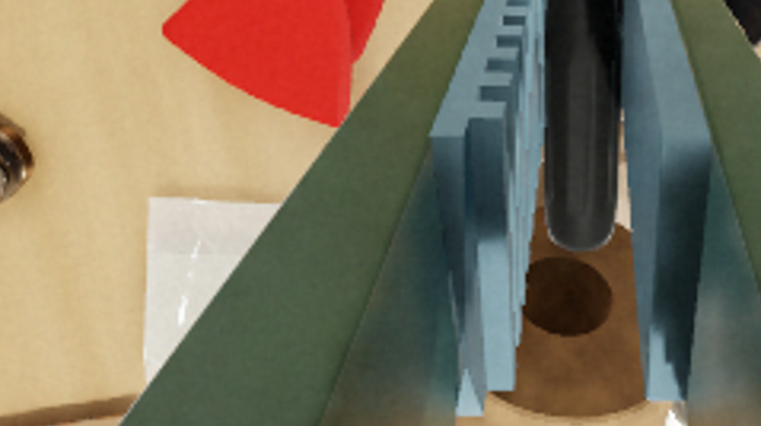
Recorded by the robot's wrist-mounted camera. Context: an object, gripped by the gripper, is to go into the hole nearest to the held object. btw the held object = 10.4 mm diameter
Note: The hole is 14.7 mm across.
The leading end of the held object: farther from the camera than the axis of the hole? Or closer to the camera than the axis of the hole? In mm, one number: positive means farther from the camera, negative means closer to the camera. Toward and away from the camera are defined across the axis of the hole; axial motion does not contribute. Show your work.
Leading end at [580, 233], hole at [564, 293]
Gap along the axis ≈ 11.1 mm
Pushed straight in, it lands at [568, 291]
Its miss has a component of 2.5 px farther from the camera
Scale that way ≈ 5.23 px/mm
Offset = 2.5 / 5.23 = 0.5 mm
Answer: 0.5

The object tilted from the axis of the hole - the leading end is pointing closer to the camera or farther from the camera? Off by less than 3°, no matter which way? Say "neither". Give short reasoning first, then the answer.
If it were straight, the object would be seen about 49° from end-on
It's seen about 48° from end-on
Its back end leans 49 - 48 = 1° closer to the camera, so its leading end points farther from the camera
Answer: neither

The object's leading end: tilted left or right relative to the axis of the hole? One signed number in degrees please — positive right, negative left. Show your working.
Leading end at [580, 233]
30 mm back along its center line: [581, 44]
If it were straight, that would be at [621, 48]
The difference has a component of 40.2 px left
At about 7.99 px/mm, that's 40.2 / 7.99 = 5.0 mm
Its back end leans asin(5.0 / 30) = 10° that way, so its leading end points right
Answer: 10

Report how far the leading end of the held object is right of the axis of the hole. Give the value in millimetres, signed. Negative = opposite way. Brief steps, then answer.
Leading end at [580, 233], hole at [564, 293]
Gap along the axis ≈ 11.1 mm
Pushed straight in, it lands at [568, 291]
Its miss has a component of 3.4 px right
Scale that way ≈ 6.73 px/mm
Offset = 3.4 / 6.73 = 0.5 mm
Answer: 0.5
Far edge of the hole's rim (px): [572, 258]
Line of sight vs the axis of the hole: 44°
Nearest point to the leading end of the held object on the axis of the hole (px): [576, 235]
